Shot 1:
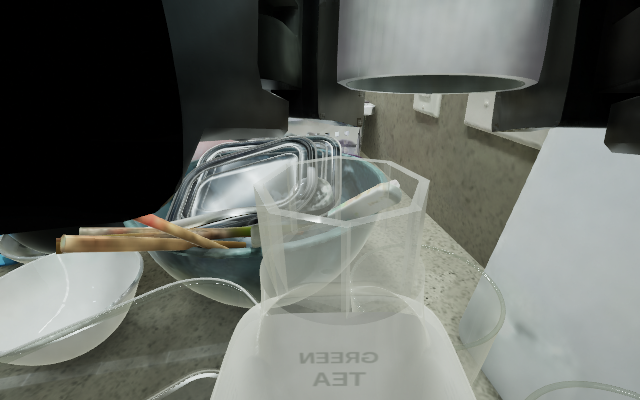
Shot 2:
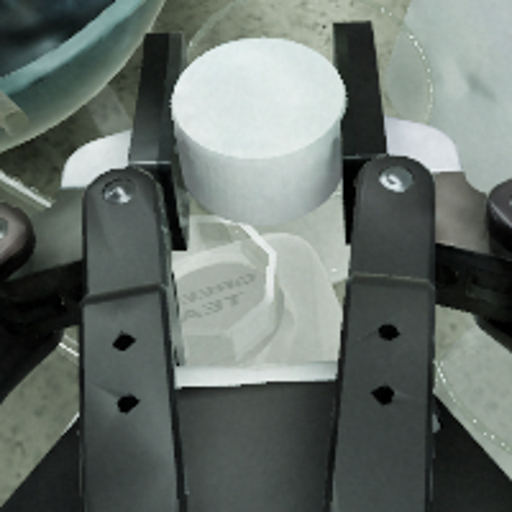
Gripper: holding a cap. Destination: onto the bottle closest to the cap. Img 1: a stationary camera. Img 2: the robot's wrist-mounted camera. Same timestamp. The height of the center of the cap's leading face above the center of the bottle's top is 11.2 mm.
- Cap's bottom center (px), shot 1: x=428, y=86
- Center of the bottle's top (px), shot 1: x=341, y=182
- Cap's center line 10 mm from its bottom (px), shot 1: x=435, y=18
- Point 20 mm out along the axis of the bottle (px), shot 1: x=341, y=21
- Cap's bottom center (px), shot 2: x=263, y=159
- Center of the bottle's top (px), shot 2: x=210, y=273
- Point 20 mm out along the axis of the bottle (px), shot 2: x=199, y=224
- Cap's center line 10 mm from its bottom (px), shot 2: x=260, y=121
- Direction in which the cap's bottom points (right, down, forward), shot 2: [0.05, 0.72, 0.69]
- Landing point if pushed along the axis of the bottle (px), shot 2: x=265, y=189
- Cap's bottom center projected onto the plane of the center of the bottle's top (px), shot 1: x=420, y=152
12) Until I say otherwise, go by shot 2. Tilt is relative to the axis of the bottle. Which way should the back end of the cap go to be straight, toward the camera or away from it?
Toward the camera, by 11.6°.
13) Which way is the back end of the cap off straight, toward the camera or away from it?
Away from the camera, by 11.6°.
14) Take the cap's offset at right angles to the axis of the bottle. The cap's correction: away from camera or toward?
Toward the camera.
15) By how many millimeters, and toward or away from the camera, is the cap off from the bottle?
15 mm away from the camera.
